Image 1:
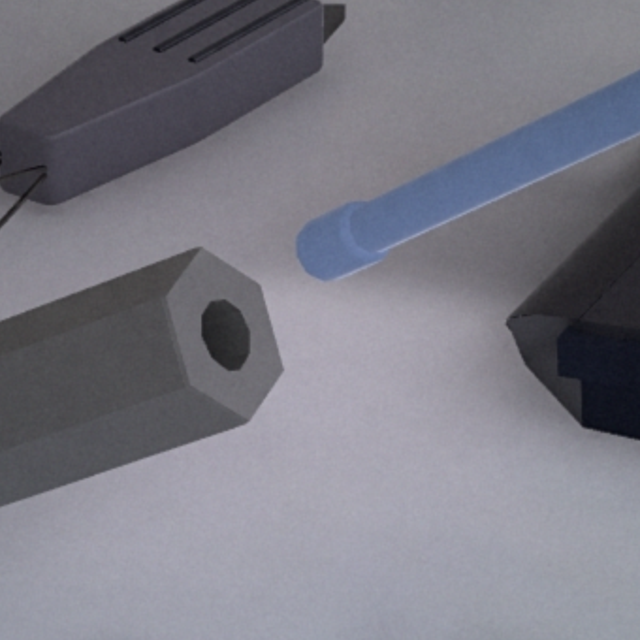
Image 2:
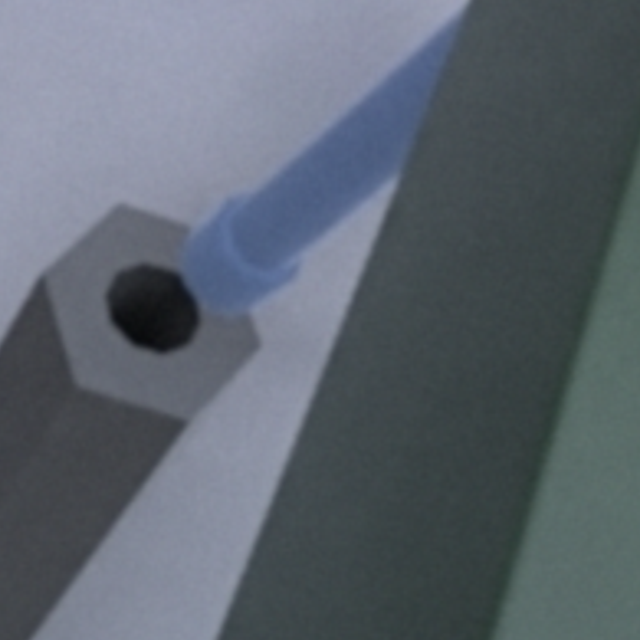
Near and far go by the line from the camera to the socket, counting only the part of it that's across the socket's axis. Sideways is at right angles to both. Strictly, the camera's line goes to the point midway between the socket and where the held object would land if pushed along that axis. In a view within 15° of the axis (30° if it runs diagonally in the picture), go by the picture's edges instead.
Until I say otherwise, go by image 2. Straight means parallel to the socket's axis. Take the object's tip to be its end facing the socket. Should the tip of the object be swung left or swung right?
It should be swung right.

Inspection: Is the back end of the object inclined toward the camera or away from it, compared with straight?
The back end is inclined 6° toward the camera.

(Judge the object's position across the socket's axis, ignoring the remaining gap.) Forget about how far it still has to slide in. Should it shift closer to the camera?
No
